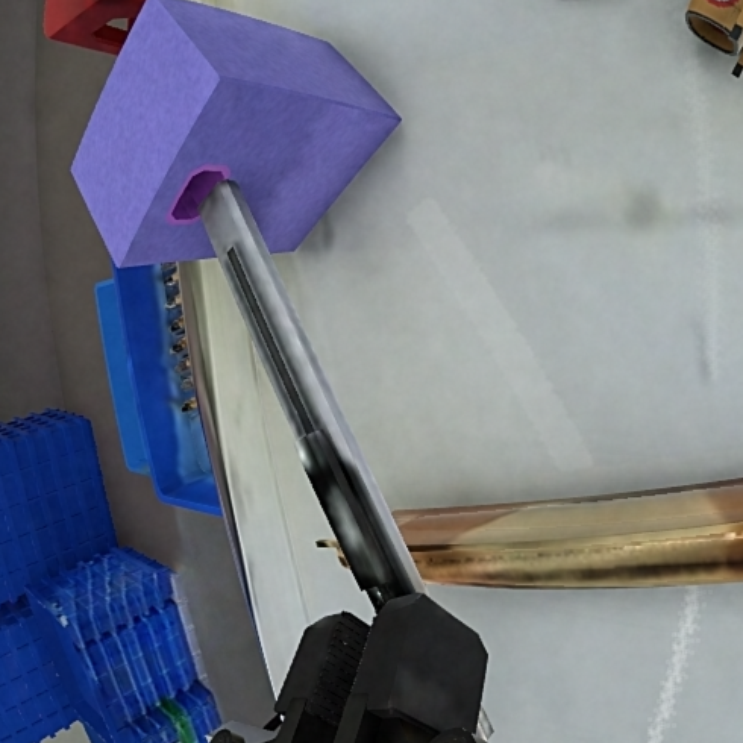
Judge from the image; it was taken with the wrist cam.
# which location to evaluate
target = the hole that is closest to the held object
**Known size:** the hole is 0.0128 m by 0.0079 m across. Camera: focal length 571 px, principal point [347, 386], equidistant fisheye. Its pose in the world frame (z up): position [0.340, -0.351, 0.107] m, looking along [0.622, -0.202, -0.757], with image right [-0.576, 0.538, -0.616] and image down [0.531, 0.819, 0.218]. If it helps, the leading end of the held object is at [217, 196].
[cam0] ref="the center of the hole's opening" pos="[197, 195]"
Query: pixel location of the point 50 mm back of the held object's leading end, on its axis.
[321, 431]

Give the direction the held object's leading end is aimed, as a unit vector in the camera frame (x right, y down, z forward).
[-0.42, -0.89, 0.19]

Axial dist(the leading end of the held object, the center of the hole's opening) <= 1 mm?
yes

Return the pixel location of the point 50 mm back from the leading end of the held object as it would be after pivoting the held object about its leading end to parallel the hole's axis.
[357, 411]

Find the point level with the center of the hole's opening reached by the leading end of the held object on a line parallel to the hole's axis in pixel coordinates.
[215, 194]

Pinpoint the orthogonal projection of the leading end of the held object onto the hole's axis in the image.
[198, 198]

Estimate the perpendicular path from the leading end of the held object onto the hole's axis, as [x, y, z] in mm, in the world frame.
[0.4, 0.0, 4.3]

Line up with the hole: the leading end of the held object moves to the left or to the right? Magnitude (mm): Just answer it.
left, 3 mm

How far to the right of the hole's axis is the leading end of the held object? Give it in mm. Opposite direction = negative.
+3

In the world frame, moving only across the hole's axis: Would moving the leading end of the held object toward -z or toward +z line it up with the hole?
+z

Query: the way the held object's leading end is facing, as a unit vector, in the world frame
[-0.11, -0.99, -0.08]

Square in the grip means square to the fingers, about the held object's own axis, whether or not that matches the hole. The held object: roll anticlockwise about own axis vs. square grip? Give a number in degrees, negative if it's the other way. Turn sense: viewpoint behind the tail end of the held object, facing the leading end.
-1.5

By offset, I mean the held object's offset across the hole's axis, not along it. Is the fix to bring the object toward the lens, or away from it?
Toward the lens, 3 mm.

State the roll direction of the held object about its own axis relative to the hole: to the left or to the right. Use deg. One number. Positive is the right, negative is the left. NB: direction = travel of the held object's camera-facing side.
+3.0

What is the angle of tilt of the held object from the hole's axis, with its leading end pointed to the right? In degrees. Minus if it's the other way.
+7.9

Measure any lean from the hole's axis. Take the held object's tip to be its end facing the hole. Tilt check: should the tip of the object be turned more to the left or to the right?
left
